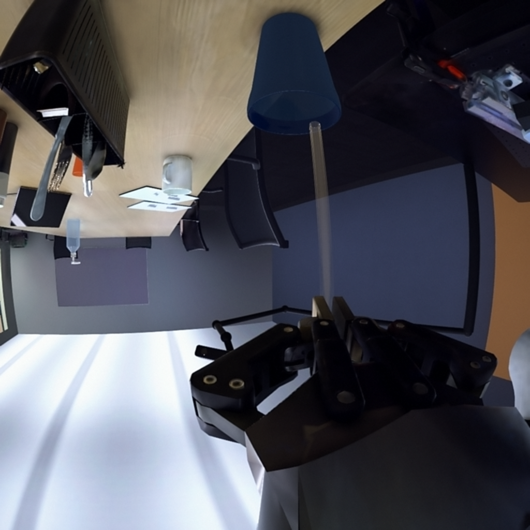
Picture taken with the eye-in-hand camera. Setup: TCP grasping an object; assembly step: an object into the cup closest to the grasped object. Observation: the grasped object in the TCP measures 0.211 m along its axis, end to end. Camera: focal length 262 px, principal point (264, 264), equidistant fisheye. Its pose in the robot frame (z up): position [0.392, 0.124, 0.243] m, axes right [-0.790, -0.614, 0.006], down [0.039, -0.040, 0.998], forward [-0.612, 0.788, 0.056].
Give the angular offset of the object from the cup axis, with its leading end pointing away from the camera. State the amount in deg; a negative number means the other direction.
16.7

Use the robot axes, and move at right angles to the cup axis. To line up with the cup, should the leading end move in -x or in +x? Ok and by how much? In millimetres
+x, 10.6 mm

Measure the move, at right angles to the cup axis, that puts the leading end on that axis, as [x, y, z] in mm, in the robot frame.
[10.6, 14.2, 0.0]

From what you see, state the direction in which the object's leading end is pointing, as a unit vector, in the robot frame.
[-0.19, 0.21, -0.96]

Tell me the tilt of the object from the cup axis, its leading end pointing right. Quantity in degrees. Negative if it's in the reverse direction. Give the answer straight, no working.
-1.5

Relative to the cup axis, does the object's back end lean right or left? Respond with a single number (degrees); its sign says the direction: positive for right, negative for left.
1.5

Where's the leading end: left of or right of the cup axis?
right

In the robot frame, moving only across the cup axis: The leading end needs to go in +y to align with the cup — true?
yes
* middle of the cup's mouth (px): (294, 115)
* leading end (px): (314, 124)
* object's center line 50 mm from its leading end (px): (319, 169)
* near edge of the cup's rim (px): (290, 91)
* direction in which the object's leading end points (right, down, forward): [0.02, -0.97, 0.23]
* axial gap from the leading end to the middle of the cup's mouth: 10.8 mm
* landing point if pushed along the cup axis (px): (313, 114)
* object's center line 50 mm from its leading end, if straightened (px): (317, 177)
